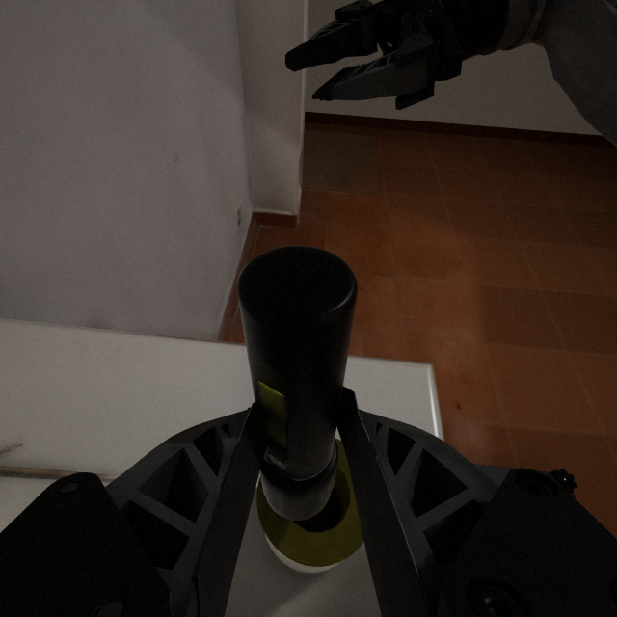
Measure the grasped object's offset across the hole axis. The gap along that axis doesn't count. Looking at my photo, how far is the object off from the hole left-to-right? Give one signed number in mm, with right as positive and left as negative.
-10 mm
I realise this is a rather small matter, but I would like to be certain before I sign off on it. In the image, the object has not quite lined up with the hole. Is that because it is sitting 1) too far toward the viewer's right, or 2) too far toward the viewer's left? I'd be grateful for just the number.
2
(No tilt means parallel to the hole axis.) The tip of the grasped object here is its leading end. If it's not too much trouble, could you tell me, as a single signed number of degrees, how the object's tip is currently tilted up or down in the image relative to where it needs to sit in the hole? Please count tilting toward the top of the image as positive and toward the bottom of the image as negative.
-6.7°
